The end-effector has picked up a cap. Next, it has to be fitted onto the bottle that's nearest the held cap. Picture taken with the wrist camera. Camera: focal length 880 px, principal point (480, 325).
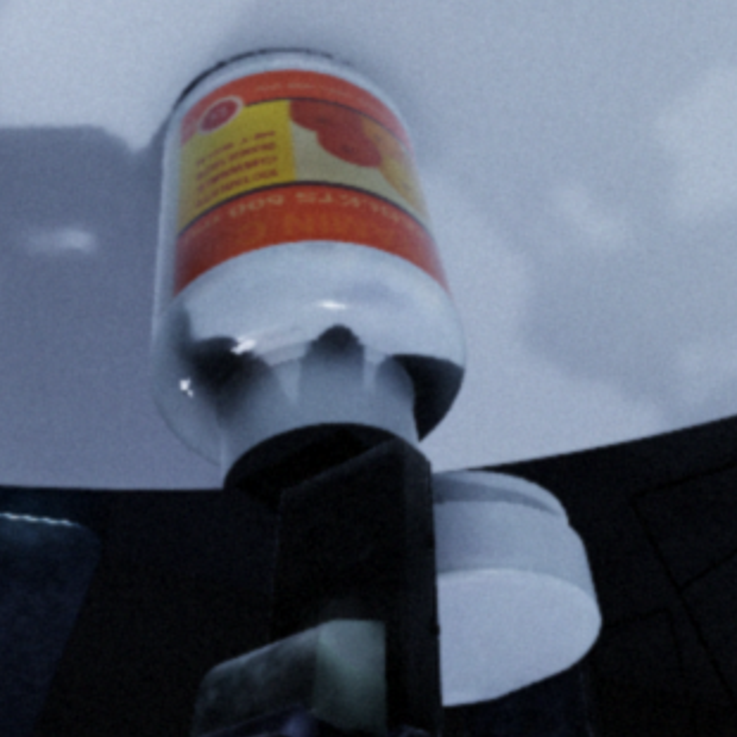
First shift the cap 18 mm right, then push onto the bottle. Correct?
Not yet. That move goes the wrong way. Tilt the cap's back end 4.6° right, pivoting on its leading end. Shift the cap 18 mm left. Then push it straight on.
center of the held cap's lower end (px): (450, 543)
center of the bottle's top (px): (325, 485)
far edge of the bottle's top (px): (338, 538)
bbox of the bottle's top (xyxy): [221, 422, 423, 540]
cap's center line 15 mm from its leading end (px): (460, 636)
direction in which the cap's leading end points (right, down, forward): [-0.13, -0.70, 0.71]
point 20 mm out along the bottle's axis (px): (337, 598)
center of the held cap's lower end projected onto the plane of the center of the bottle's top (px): (433, 464)
